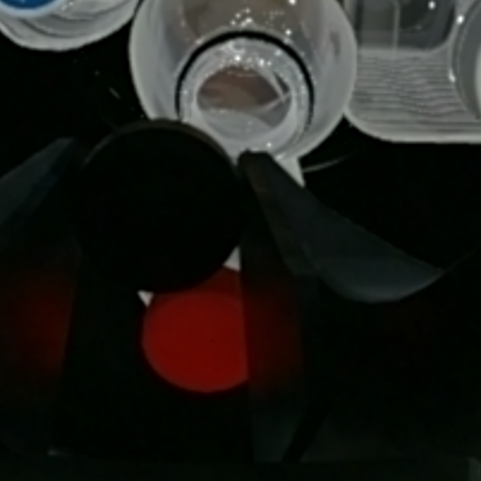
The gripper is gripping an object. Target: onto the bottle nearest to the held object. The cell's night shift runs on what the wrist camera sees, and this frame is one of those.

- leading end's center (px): [159, 198]
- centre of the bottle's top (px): [244, 115]
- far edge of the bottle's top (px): [236, 171]
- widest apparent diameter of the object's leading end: 164 px
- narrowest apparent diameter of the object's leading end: 157 px
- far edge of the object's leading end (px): [150, 274]
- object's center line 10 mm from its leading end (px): [157, 213]
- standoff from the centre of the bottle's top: 2.09 cm
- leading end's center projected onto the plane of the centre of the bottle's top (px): [169, 160]
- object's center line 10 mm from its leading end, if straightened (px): [153, 220]
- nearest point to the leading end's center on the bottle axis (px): [245, 148]
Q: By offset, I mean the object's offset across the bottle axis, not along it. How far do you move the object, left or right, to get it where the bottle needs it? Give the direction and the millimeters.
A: 14.0 mm right
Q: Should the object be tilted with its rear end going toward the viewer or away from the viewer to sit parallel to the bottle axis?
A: away
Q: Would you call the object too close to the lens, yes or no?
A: No
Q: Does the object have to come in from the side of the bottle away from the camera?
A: Yes
